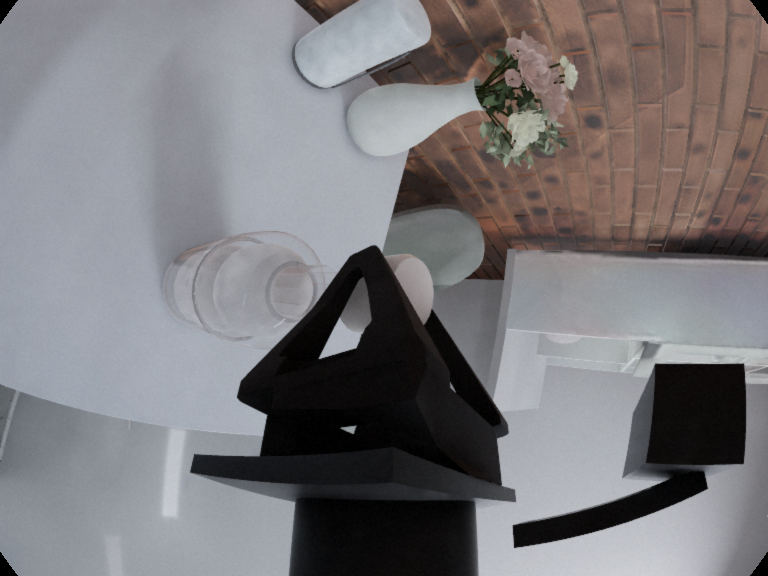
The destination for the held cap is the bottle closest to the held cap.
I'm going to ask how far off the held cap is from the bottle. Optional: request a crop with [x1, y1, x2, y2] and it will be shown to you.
[270, 230, 440, 400]
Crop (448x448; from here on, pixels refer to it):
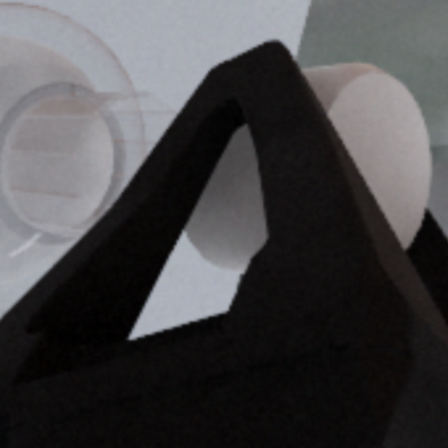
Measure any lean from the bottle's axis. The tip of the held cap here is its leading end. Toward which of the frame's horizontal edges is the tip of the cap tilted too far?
Toward the bottom edge
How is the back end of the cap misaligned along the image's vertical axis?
Tilted up
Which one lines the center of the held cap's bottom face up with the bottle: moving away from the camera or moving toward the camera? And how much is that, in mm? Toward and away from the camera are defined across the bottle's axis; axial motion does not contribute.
3.7 mm toward
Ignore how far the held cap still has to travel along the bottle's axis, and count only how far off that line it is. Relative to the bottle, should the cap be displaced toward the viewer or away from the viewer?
Toward the viewer
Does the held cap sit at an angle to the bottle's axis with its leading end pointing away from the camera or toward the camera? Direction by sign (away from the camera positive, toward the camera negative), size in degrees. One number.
1.4
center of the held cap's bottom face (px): (248, 174)
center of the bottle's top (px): (137, 168)
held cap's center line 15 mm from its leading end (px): (311, 173)
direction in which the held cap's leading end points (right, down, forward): [-0.77, 0.03, 0.64]
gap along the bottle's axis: 27.4 mm
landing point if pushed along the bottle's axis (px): (150, 167)
